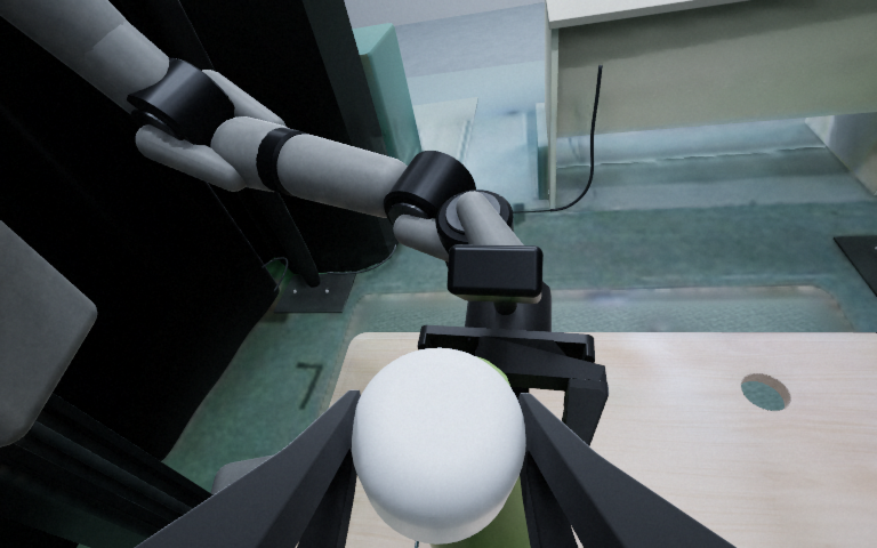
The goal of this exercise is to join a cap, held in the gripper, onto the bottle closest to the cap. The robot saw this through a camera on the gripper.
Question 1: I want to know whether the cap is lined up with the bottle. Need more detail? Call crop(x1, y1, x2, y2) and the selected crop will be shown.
crop(280, 228, 600, 548)
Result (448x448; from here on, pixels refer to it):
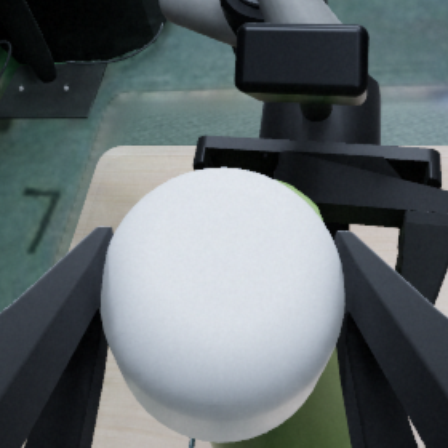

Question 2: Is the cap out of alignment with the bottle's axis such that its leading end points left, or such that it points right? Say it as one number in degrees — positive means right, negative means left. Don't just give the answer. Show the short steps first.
Leading end at x=221, y=317
30 mm back along its center line: x=225, y=258
If it were straight, that would be at x=190, y=244
The difference has a component of 29.3 px right
At about 6.09 px/mm, that's 29.3 / 6.09 = 4.8 mm
Its top leans asin(4.8 / 30) = 9° that way, so its leading end points left
Answer: -9

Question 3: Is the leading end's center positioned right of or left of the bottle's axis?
left

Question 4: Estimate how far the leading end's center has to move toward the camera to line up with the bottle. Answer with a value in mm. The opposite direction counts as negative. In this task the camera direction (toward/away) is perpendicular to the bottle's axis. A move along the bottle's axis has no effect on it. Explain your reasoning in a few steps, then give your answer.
Leading end at x=221, y=317, bottle at x=248, y=243
Gap along the axis ≈ 8.6 mm
Pushed straight on, it lands at x=228, y=333
Its miss has a component of 77.1 px toward the camera
Scale that way ≈ 4.27 px/mm
Offset = 77.1 / 4.27 = 18.1 mm
Answer: -18.1

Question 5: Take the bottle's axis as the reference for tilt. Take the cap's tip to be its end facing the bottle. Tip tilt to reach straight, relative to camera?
8° toward the camera.

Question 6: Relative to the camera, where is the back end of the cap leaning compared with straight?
Toward the camera
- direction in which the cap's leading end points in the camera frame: [-0.02, 0.64, 0.77]
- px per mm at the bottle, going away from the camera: 3.9
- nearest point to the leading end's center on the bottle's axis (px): x=243, y=224
